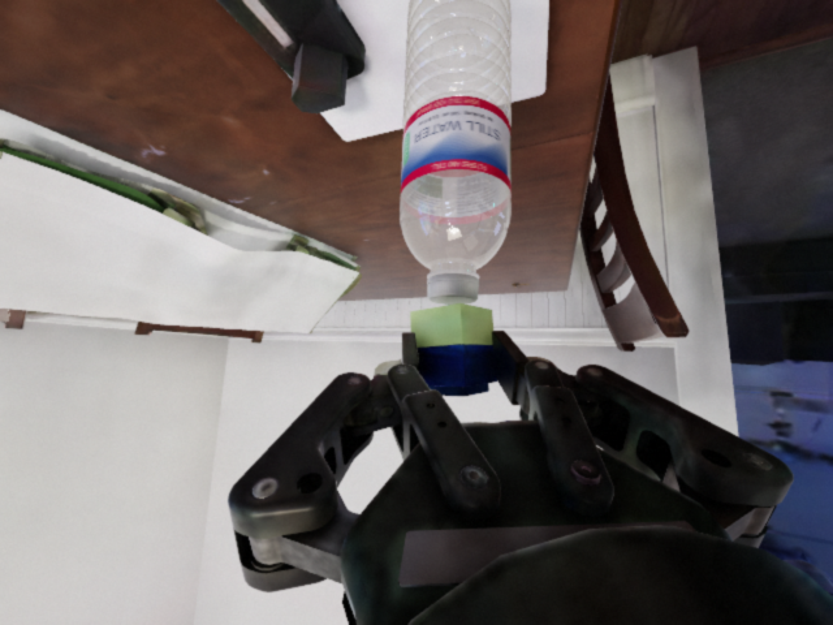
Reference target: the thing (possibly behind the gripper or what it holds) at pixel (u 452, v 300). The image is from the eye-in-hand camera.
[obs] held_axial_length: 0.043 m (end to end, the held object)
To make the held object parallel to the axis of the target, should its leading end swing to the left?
No
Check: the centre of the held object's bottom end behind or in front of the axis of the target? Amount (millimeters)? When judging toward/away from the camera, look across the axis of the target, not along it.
Can't tell exactly from this view: somewhere between 16.0 mm in front and 1.0 mm behind. A closer look or another angle would help.
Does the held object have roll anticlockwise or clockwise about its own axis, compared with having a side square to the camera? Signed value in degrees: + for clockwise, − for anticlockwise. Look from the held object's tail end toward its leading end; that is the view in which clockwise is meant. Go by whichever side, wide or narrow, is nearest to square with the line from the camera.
-34.2
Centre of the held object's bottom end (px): (451, 310)
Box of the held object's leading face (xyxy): [409, 302, 492, 316]
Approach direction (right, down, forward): [0.04, -0.99, 0.15]
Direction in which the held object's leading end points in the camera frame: [-0.04, -0.99, 0.15]
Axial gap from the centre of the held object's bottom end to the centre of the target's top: 6.2 mm
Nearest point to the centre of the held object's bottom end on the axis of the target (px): (452, 311)
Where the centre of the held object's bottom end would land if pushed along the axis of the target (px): (451, 299)
